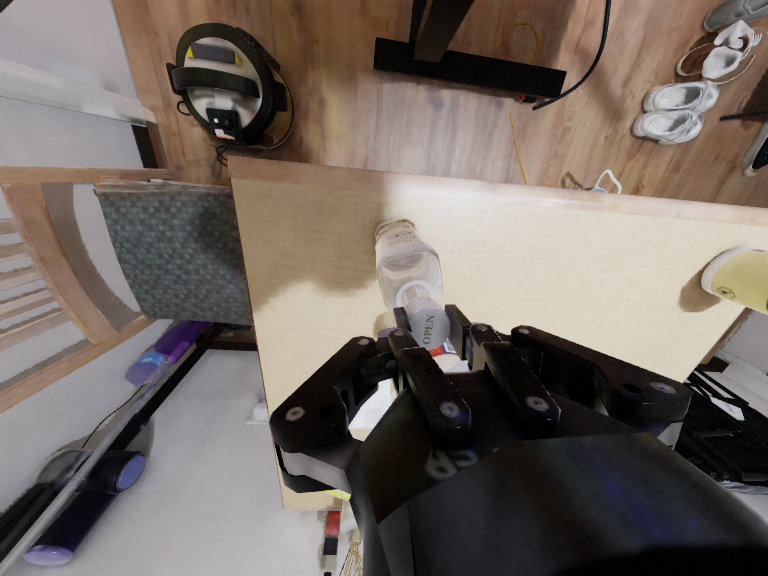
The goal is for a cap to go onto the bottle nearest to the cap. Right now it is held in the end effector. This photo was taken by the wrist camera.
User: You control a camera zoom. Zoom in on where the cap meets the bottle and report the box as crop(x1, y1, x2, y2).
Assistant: crop(380, 270, 480, 370)
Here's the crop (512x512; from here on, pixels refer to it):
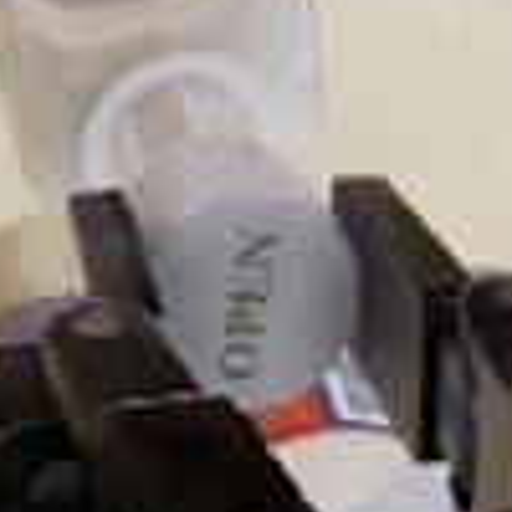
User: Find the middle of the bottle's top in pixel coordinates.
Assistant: (207, 214)
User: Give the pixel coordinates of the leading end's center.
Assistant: (217, 243)
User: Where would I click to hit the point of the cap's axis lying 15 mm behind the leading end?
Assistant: (239, 285)
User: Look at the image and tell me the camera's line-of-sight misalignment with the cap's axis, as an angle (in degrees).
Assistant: 24
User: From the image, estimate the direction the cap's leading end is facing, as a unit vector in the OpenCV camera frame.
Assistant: [-0.03, -0.24, 0.97]
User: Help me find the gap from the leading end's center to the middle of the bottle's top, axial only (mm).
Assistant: 4.0
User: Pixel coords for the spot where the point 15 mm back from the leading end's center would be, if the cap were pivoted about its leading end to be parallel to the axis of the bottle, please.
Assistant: (238, 305)
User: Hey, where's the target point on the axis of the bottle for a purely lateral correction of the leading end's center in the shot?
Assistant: (212, 228)
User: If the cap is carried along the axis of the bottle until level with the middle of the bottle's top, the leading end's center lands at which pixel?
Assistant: (212, 229)
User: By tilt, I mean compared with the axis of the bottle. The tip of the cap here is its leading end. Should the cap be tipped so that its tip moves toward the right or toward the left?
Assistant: Its tip should move toward the right.
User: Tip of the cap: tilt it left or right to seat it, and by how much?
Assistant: Right by 3°
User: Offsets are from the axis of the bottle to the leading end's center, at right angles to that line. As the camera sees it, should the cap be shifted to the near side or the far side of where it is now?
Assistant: the near side
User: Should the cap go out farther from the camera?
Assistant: No
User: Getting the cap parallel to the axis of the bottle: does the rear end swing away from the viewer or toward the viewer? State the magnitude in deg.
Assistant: 11° away
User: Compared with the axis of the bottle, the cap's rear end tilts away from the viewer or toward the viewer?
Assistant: Toward
